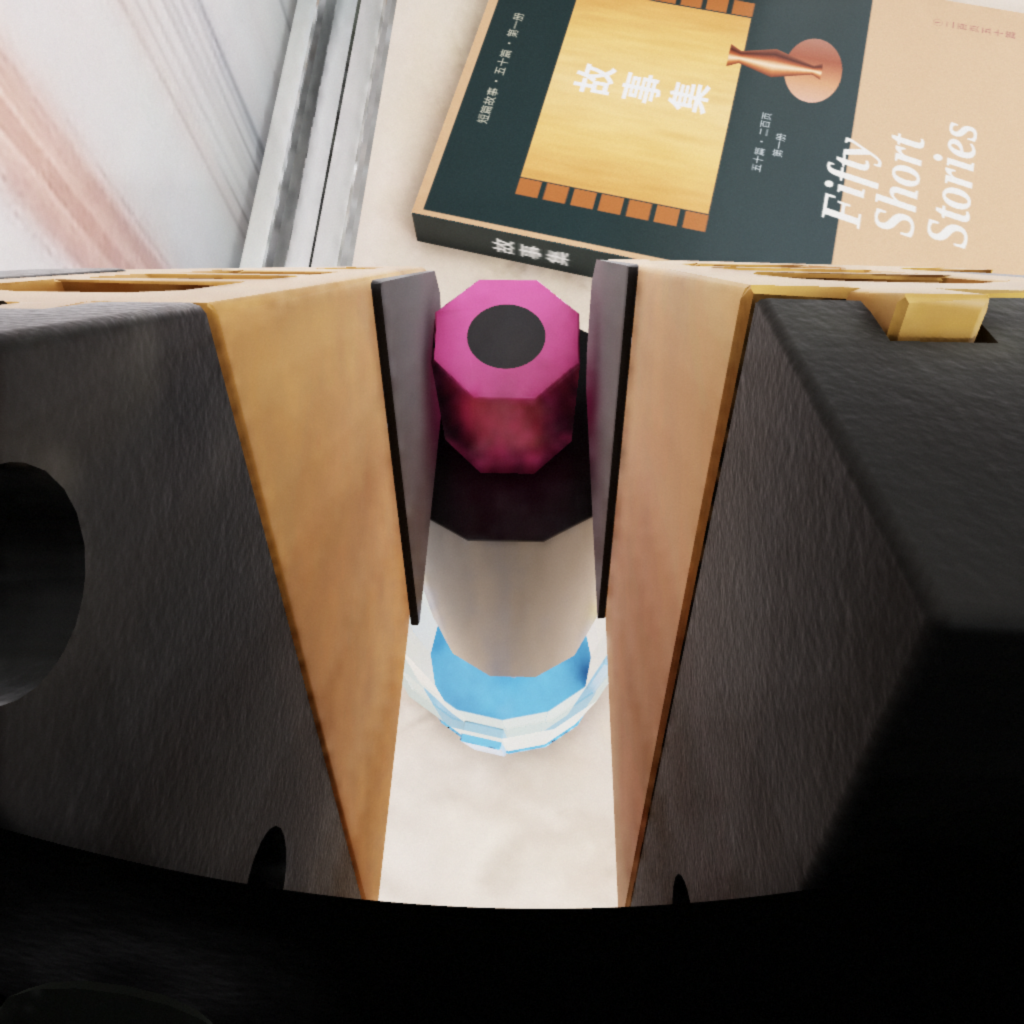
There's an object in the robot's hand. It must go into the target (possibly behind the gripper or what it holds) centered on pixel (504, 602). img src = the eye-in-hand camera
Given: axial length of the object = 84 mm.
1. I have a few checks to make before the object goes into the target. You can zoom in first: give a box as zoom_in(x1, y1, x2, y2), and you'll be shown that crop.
zoom_in(250, 210, 800, 760)
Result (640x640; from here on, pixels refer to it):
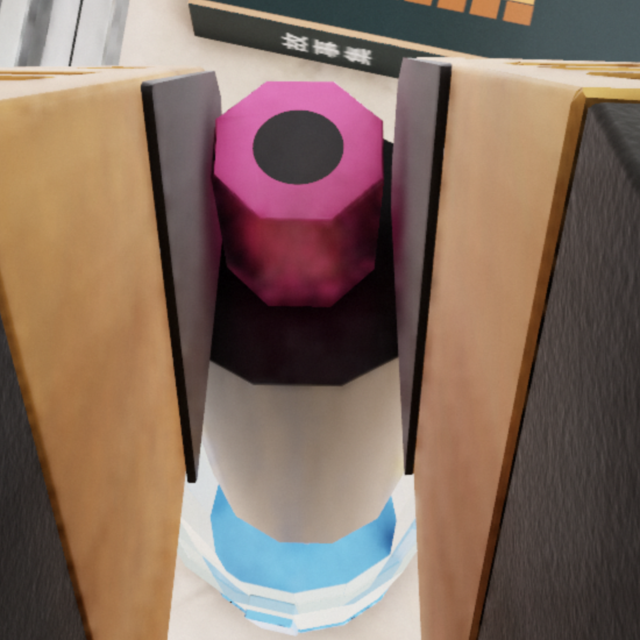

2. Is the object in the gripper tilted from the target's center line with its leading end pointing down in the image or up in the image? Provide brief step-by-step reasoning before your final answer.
Leading end at (307,449)
50 mm back along its center line: (303,319)
If it were straight, that would be at (302,357)
The difference has a component of 38.3 px up in the image
At about 7.83 px/mm, that's 38.3 / 7.83 = 4.9 mm
Its top leans asin(4.9 / 50) = 6° that way, so its leading end points down in the image
So: Down

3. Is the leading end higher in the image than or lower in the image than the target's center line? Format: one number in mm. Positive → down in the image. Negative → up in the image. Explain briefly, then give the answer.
Leading end at (307,449), target at (296,456)
Gap along the axis ≈ 3.2 mm
Pushed straight in, it lands at (308,454)
Its miss has a component of 2.7 px up in the image
Scale that way ≈ 5.65 px/mm
Offset = 2.7 / 5.65 = 0.5 mm
So: -0.5
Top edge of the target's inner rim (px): (296,332)
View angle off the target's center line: 12°
